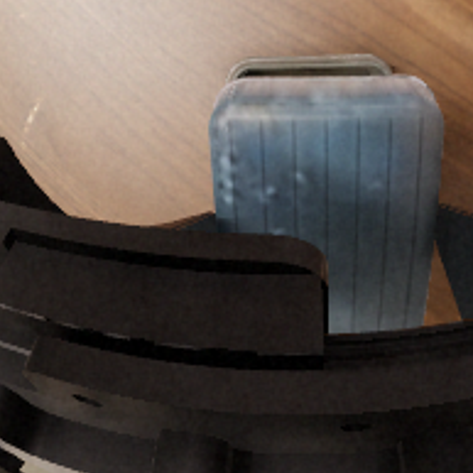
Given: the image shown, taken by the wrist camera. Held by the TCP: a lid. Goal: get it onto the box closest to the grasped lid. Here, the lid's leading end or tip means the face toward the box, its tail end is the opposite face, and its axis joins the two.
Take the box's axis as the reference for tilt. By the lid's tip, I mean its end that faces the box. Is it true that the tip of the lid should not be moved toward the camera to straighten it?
Yes
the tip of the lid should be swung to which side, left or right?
left
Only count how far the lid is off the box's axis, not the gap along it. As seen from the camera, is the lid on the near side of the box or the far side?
far
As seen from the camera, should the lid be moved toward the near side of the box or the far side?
near
